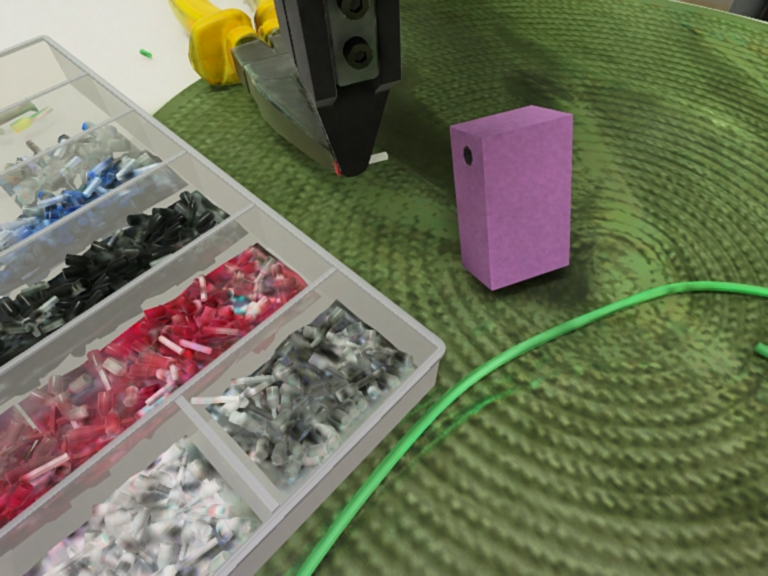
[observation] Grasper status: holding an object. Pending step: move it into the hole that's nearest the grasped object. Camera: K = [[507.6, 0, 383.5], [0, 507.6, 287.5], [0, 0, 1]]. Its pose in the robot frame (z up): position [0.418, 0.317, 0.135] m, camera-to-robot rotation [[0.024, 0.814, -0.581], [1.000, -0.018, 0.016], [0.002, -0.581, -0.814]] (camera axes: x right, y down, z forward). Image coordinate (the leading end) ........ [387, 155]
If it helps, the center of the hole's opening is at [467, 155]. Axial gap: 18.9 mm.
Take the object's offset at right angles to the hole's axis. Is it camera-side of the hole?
No.
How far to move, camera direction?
12 mm toward the camera.
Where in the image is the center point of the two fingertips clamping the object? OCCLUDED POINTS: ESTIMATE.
[347, 176]
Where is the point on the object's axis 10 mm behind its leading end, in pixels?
[354, 163]
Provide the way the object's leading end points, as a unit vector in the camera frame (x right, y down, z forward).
[0.93, -0.29, 0.22]
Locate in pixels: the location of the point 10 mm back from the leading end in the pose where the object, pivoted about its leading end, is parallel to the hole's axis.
[354, 164]
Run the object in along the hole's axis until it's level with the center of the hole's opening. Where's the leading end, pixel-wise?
[446, 140]
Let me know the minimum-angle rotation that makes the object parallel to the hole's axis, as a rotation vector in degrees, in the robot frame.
[1, 0, 0]
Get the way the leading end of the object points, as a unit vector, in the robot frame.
[-0.34, 0.94, -0.01]
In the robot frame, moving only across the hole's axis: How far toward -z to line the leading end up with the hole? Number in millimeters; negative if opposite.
-4
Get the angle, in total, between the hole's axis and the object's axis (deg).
1
